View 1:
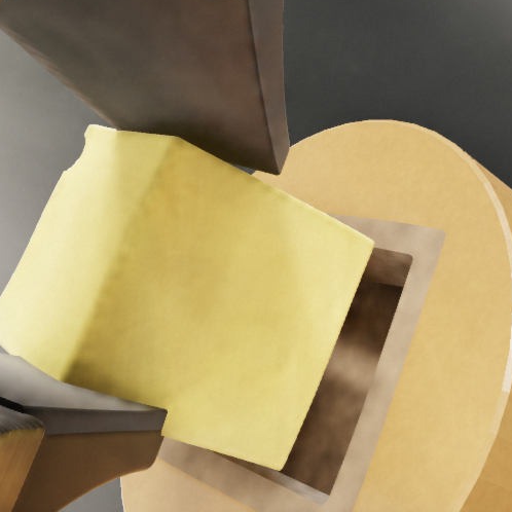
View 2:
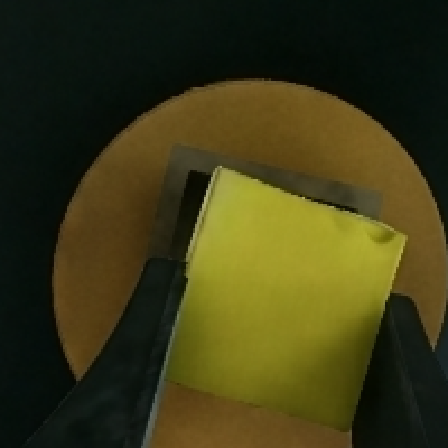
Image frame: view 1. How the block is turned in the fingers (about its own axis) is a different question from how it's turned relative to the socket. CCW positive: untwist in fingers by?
+6°
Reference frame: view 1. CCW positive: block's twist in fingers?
-6°
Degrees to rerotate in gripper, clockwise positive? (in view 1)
-6°
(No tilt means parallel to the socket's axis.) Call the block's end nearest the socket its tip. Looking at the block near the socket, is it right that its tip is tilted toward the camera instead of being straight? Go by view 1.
Yes
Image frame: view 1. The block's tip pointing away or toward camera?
toward
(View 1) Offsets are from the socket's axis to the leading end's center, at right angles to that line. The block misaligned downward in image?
No
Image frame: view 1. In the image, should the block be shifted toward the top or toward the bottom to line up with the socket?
Toward the bottom
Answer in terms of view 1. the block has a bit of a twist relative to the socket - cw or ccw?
cw
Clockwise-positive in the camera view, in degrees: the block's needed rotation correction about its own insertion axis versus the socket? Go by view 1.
-5°
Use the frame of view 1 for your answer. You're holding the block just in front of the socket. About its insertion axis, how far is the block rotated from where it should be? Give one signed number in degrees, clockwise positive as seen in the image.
+5°
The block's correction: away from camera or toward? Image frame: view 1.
Toward the camera.
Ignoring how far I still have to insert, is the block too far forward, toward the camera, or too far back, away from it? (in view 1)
It's too far back.
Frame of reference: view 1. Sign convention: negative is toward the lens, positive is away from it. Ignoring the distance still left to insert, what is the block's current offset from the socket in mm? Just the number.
1
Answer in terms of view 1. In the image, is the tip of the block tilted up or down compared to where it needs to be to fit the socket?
up
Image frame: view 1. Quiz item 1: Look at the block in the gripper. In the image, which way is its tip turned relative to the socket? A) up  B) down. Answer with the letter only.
A
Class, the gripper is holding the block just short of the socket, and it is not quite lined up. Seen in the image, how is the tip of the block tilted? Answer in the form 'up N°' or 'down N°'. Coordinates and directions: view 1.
up 2°
